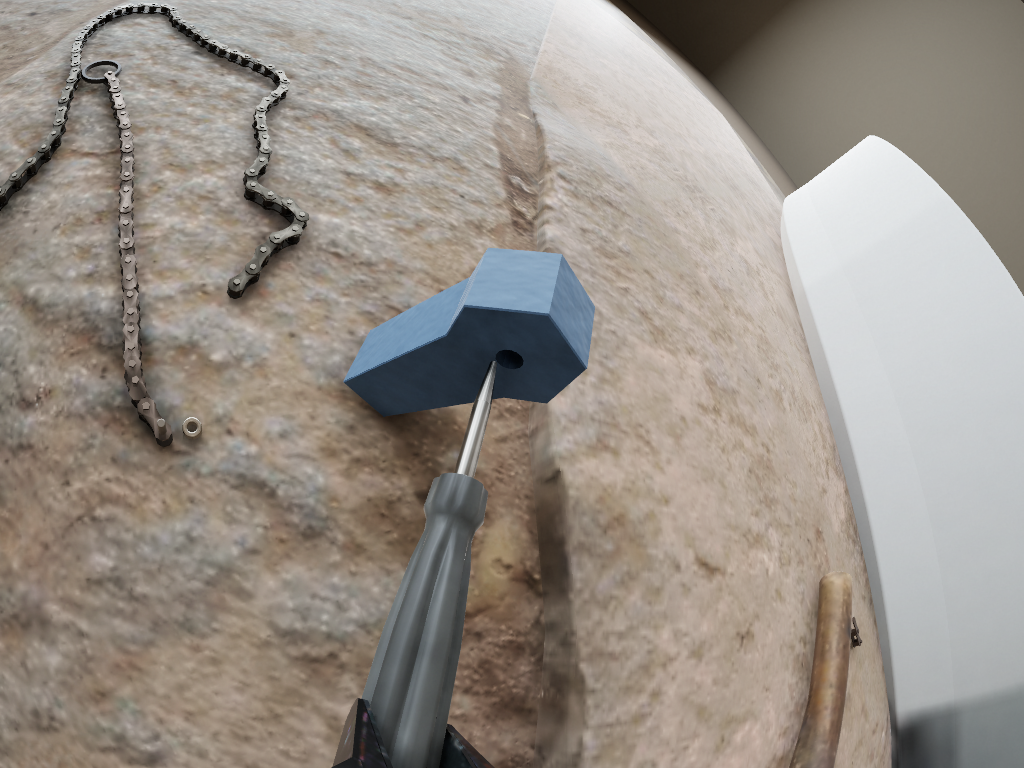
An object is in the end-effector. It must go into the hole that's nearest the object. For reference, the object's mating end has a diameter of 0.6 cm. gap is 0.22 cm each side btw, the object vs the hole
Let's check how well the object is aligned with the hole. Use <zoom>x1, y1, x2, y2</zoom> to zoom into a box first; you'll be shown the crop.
<zoom>430, 320, 550, 440</zoom>
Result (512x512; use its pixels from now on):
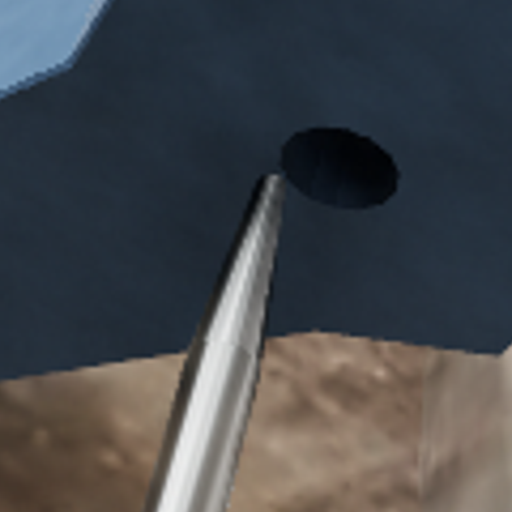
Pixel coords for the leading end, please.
(272, 182)
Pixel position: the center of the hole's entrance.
(338, 169)
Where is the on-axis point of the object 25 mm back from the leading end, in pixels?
(212, 407)
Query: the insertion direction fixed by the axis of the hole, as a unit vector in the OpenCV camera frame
[0.20, -0.78, 0.60]
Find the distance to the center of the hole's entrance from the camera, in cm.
16.8 cm
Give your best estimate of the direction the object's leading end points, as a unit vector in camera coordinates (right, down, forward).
[0.16, -0.71, 0.68]
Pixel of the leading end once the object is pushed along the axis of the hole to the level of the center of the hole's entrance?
(276, 170)
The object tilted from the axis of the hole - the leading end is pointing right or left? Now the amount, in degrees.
Left, 1°
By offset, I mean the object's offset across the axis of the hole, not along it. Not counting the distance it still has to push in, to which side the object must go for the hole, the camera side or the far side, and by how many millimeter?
To the camera side, 2 mm.
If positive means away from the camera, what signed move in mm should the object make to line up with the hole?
-2 mm
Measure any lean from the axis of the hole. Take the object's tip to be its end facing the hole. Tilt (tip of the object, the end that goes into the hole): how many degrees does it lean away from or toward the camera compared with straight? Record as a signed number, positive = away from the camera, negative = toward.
6°
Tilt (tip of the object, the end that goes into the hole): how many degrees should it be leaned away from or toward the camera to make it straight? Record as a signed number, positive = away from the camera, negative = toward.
-6°
